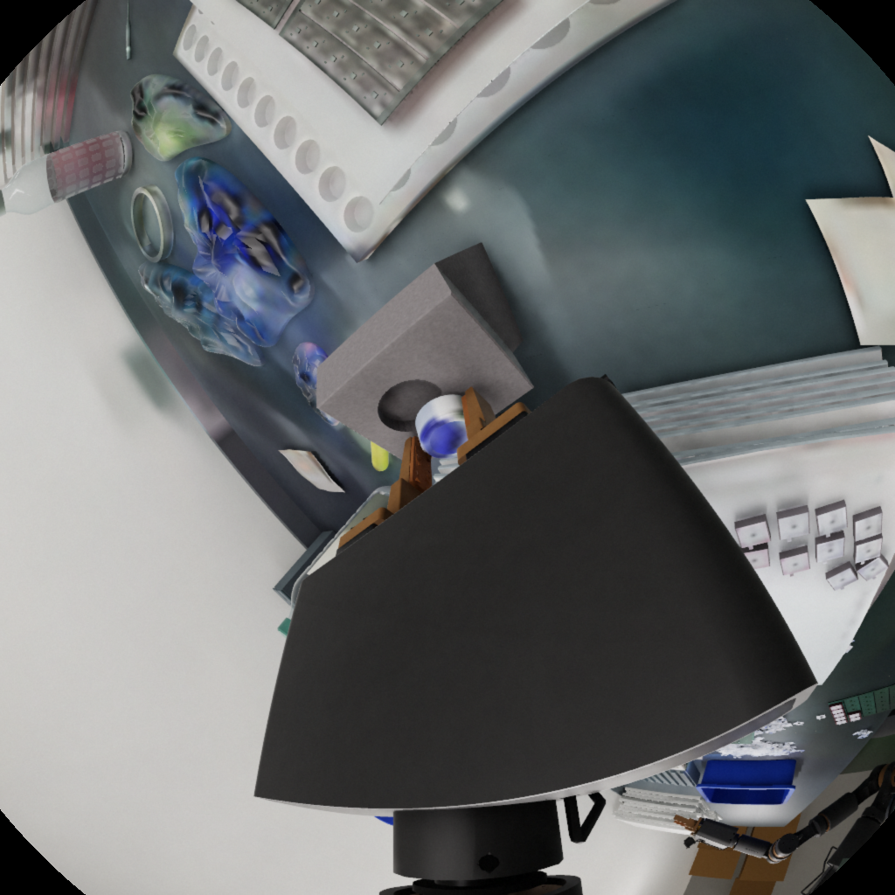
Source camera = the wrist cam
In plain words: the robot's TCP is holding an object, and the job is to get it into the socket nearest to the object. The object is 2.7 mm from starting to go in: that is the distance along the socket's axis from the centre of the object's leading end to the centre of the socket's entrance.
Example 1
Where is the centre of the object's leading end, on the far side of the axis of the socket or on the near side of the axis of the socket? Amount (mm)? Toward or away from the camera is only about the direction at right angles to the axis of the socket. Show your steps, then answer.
Leading end at x=446, y=418, socket at x=411, y=407
Gap along the axis ≈ 2.7 mm
Pushed straight in, it lands at x=444, y=415
Its miss has a component of 17.5 px to the far side
Scale that way ≈ 1.48 px/mm
Offset = 17.5 / 1.48 = 11.8 mm
Answer: 11.8 mm to the far side

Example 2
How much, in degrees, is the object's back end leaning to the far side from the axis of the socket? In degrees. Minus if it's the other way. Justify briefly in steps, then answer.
If it were straight, the object would be seen about 46° from end-on
It's seen about 46° from end-on
Its back end leans 46 - 46 = 0°
Answer: 0
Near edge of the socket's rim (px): x=403, y=381
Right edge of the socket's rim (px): x=444, y=396
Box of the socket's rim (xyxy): [377, 379, 445, 431]
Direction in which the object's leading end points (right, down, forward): [-0.24, -0.73, 0.64]
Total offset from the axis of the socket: 18.5 mm
